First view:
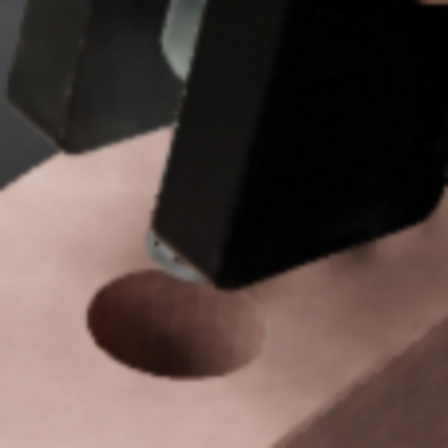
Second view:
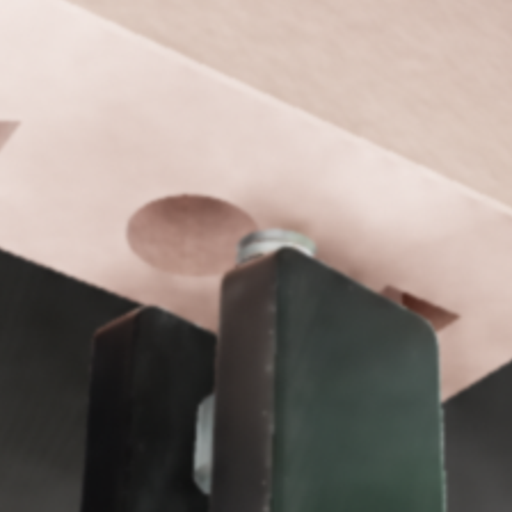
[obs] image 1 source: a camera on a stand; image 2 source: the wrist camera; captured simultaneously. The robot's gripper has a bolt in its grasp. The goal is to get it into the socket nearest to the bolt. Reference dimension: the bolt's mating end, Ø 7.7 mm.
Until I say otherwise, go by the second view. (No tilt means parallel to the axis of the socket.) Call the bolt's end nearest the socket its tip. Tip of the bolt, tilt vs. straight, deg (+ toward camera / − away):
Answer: 7.3°
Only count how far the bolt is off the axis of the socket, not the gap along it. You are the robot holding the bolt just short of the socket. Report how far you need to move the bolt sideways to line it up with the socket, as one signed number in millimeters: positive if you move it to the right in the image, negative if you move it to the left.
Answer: -8.1 mm
